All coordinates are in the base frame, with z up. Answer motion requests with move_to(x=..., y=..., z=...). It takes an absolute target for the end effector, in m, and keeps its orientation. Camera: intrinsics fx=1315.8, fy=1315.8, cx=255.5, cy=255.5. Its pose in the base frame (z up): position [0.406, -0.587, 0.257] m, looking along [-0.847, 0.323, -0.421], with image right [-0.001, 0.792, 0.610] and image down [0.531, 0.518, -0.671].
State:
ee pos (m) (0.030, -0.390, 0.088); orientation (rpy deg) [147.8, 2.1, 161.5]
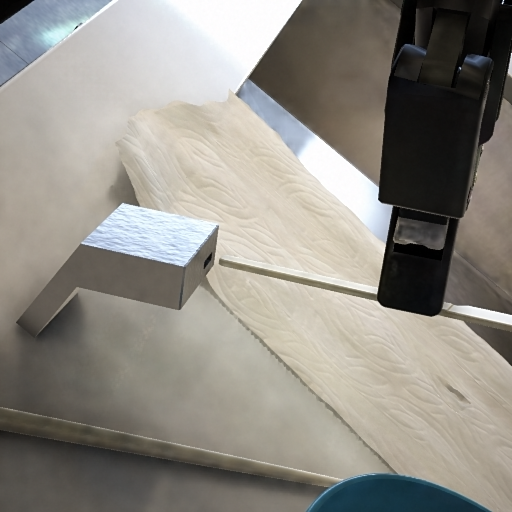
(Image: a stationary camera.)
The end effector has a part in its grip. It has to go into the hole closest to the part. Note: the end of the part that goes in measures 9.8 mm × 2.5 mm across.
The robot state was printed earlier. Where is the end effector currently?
(0.030, -0.390, 0.088)
